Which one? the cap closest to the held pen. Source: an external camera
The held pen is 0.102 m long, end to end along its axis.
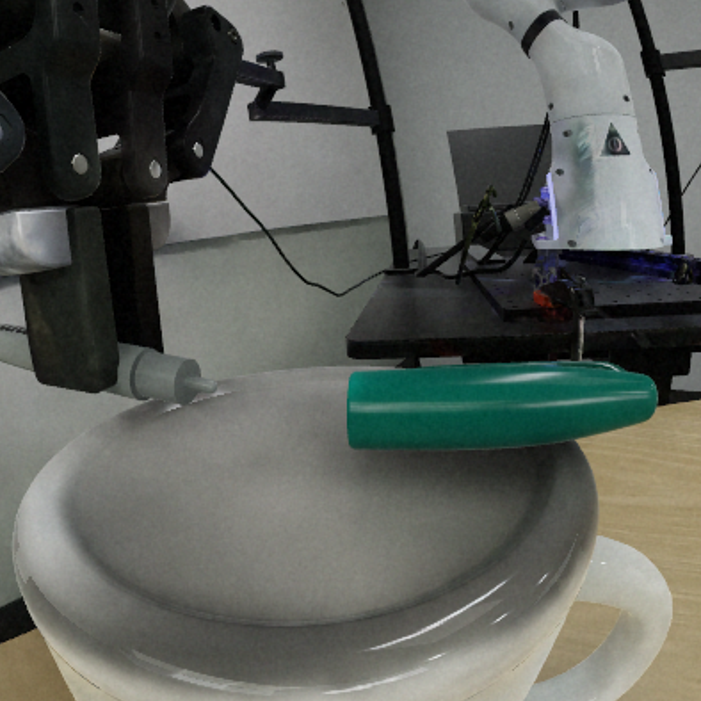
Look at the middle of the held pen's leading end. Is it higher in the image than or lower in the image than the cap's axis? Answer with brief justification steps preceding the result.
Leading end at (216, 387), cap at (352, 410)
Gap along the axis ≈ 26.6 mm
Pushed straight in, it lands at (357, 386)
Its miss has a component of 24.1 px up in the image
Scale that way ≈ 6.05 px/mm
Offset = 24.1 / 6.05 = 4.0 mm
=> Higher
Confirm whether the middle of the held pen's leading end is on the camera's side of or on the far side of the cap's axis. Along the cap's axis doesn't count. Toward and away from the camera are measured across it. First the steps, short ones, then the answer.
Leading end at (216, 387), cap at (352, 410)
Gap along the axis ≈ 26.6 mm
Pushed straight in, it lands at (357, 386)
Its miss has a component of 5.0 px away from the camera
Scale that way ≈ 0.77 px/mm
Offset = 5.0 / 0.77 = 6.5 mm
=> Far side
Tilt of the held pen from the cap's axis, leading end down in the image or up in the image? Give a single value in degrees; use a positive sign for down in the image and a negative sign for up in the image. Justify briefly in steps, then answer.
Leading end at (216, 387)
50 mm back along its center line: (45, 351)
If it were straight, that would be at (28, 385)
The difference has a component of 35.1 px up in the image
At about 4.0 px/mm, that's 35.1 / 4.0 = 8.8 mm
Its rear end leans asin(8.8 / 50) = 10° that way, so its leading end points down in the image
=> 10
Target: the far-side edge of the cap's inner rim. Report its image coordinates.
(356, 409)
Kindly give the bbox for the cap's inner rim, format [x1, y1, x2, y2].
[347, 376, 356, 444]
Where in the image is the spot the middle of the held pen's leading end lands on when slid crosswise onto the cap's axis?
(201, 409)
